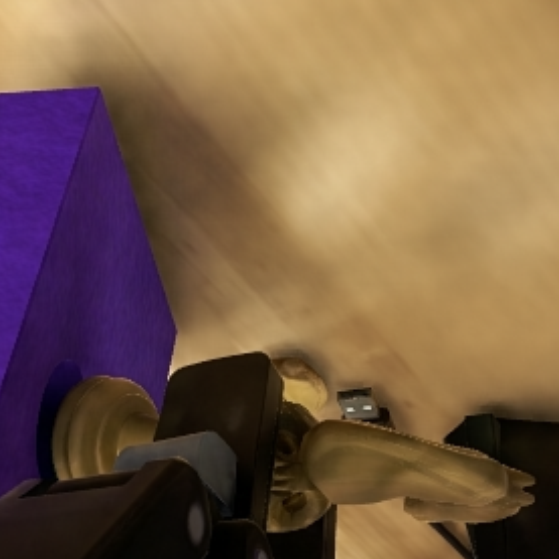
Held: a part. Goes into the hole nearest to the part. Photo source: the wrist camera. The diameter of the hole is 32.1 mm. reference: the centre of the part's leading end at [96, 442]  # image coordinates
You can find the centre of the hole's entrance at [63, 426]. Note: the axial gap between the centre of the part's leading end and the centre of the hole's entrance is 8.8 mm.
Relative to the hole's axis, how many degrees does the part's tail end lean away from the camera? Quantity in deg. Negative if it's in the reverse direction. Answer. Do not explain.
-25
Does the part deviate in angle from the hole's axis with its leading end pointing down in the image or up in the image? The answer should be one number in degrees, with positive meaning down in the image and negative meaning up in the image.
1
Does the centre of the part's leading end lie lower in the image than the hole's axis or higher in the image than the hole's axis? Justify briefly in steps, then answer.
Leading end at [96, 442], hole at [63, 426]
Gap along the axis ≈ 8.8 mm
Pushed straight in, it lands at [62, 437]
Its miss has a component of 11.7 px down in the image
Scale that way ≈ 4.26 px/mm
Offset = 11.7 / 4.26 = 2.7 mm
Final answer: lower
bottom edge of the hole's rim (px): [55, 495]
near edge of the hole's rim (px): [37, 422]
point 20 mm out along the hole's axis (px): [143, 436]
